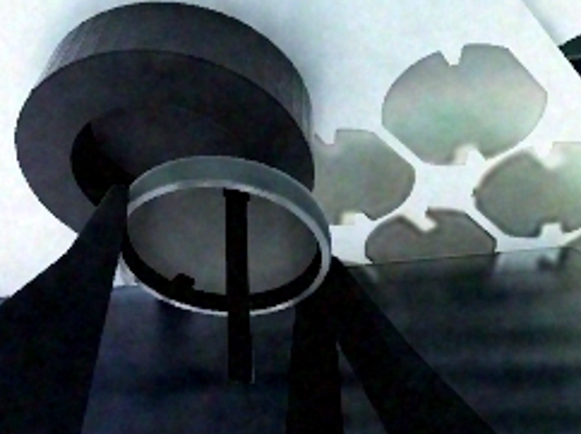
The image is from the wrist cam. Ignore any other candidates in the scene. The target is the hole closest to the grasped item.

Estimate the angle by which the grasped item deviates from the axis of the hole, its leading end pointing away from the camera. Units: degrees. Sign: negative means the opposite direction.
0
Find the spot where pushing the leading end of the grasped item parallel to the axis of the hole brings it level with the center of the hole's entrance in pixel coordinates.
[232, 157]
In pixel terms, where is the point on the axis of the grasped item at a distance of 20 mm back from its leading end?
[213, 300]
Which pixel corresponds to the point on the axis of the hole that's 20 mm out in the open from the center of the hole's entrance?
[148, 235]
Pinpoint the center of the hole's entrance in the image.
[163, 176]
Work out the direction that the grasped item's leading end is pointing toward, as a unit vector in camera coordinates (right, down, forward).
[0.10, -0.66, 0.74]
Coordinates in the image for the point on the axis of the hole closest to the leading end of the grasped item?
[146, 241]
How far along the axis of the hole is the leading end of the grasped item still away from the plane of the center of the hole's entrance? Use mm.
22.0 mm
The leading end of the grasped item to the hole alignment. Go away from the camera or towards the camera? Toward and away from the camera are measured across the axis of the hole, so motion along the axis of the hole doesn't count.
away
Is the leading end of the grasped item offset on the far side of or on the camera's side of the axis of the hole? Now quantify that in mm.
11.7 mm to the camera's side
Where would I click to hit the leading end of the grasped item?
[223, 224]
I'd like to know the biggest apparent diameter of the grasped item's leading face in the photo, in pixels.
202
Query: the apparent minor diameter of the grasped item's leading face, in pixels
130
